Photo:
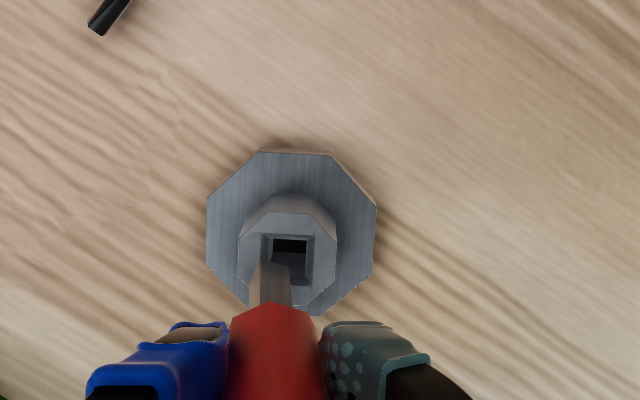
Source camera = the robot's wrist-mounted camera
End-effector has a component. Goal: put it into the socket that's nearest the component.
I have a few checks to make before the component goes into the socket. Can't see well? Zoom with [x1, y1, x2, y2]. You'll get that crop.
[190, 190, 340, 340]
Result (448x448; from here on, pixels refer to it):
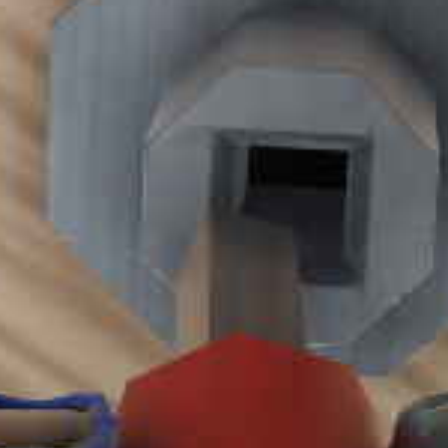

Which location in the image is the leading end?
(235, 247)

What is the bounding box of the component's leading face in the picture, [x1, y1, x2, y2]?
[179, 196, 291, 297]

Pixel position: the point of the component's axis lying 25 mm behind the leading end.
(242, 396)

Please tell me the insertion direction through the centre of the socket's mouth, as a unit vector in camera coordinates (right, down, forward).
[0.00, -0.24, 0.97]

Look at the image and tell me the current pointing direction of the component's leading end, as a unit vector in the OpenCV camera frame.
[-0.09, -0.33, 0.94]

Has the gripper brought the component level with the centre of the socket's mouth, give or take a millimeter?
Yes

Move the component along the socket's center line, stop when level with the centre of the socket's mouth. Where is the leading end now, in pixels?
(236, 243)

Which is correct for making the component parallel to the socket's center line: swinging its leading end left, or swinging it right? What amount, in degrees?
Right, 6°

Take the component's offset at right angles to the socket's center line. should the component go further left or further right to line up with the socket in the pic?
further right

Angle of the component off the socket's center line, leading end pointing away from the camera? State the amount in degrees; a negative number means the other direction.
-4

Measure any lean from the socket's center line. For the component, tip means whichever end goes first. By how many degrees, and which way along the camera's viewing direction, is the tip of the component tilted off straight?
4° toward the camera

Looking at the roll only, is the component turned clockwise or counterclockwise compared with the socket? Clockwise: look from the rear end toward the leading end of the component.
Clockwise

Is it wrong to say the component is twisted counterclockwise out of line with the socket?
Yes

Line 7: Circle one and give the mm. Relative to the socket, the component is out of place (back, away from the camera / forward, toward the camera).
Back, away from the camera, 4 mm
